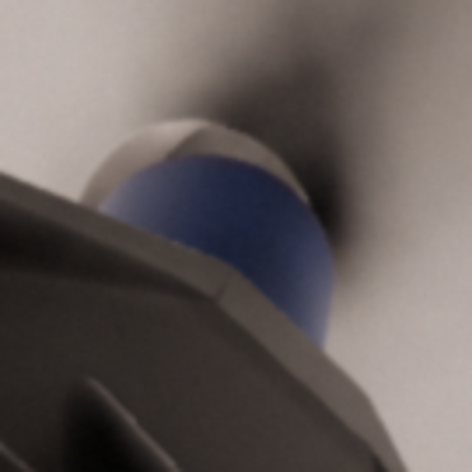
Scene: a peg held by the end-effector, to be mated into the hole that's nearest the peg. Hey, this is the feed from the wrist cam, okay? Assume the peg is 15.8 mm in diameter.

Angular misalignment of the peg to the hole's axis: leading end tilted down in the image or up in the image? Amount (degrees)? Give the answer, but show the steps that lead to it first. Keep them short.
Leading end at (208, 272)
10 mm back along its center line: (189, 334)
If it were straight, that would be at (154, 291)
The difference has a component of 52.1 px down in the image
At about 17.23 px/mm, that's 52.1 / 17.23 = 3.0 mm
Its tail end leans asin(3.0 / 10) = 17° that way, so its leading end points up in the image
Answer: Up, 17°

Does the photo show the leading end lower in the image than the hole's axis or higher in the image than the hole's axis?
Lower

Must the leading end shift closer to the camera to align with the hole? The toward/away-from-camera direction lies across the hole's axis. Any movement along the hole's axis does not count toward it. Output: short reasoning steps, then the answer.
Leading end at (208, 272), hole at (192, 252)
Gap along the axis ≈ 5.3 mm
Pushed straight in, it lands at (233, 264)
Its miss has a component of 35.5 px closer to the camera
Scale that way ≈ 14.66 px/mm
Offset = 35.5 / 14.66 = 2.4 mm
Answer: No

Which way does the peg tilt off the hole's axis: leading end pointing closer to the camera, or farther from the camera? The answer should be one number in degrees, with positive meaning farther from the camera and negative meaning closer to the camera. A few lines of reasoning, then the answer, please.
Leading end at (208, 272)
10 mm back along its center line: (189, 334)
If it were straight, that would be at (154, 291)
The difference has a component of 16.4 px closer to the camera
At about 16.18 px/mm, that's 16.4 / 16.18 = 1.0 mm
Its tail end leans asin(1.0 / 10) = 6° that way, so its leading end points farther from the camera
Answer: 6
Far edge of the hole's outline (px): (76, 289)
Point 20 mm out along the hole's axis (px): (80, 286)
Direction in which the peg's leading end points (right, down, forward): [0.08, -0.36, 0.93]
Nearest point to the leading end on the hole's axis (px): (165, 260)
